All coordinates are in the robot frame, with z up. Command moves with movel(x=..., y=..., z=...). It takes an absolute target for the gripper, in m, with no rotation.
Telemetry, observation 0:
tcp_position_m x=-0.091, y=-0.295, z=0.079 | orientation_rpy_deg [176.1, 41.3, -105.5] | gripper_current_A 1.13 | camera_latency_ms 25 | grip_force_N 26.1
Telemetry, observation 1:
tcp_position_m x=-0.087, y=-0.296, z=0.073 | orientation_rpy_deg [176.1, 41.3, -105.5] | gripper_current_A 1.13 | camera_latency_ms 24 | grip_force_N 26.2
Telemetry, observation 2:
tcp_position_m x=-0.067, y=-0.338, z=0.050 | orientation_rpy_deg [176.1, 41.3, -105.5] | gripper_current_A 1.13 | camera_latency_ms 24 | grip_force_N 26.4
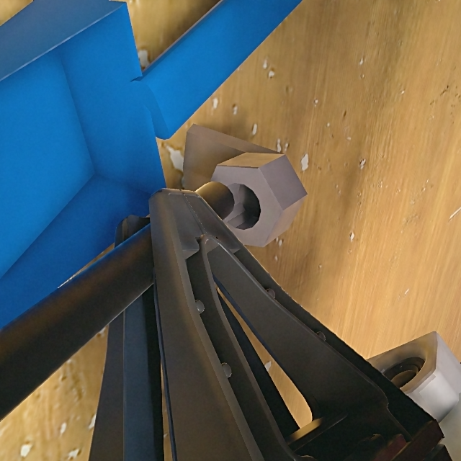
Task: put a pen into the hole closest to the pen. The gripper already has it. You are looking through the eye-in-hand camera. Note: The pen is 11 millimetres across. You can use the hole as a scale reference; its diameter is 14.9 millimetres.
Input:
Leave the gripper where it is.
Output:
movel(x=-0.067, y=-0.338, z=0.050)
